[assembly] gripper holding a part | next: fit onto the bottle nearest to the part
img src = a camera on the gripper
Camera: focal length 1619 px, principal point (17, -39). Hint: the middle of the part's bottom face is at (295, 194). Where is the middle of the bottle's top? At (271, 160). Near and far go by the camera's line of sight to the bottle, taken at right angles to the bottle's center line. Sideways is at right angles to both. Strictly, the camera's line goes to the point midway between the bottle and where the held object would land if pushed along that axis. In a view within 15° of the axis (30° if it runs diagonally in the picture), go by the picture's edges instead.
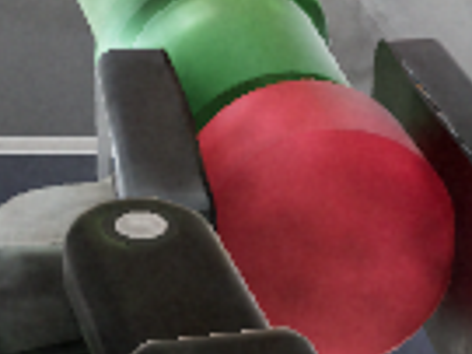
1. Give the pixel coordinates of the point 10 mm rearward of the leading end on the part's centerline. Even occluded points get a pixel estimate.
(321, 240)

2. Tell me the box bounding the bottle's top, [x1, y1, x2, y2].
[169, 70, 372, 245]

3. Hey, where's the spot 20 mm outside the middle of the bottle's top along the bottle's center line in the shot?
(343, 290)

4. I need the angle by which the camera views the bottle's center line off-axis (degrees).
40.8 degrees

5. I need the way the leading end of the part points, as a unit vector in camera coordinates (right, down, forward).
[-0.07, -0.28, 0.96]

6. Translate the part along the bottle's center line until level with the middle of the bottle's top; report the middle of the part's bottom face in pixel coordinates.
(275, 158)

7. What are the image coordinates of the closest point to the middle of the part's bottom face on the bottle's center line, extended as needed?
(292, 197)

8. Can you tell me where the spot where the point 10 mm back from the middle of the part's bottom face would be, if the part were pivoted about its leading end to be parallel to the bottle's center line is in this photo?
(332, 260)

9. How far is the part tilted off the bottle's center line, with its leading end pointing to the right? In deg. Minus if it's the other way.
0.0

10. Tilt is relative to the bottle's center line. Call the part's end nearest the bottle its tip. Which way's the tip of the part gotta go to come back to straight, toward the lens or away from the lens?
Toward

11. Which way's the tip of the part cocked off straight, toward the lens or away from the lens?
Away

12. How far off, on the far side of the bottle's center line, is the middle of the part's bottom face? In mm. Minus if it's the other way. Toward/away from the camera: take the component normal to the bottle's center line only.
-0.1

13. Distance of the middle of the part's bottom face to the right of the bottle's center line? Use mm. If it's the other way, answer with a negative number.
+0.4
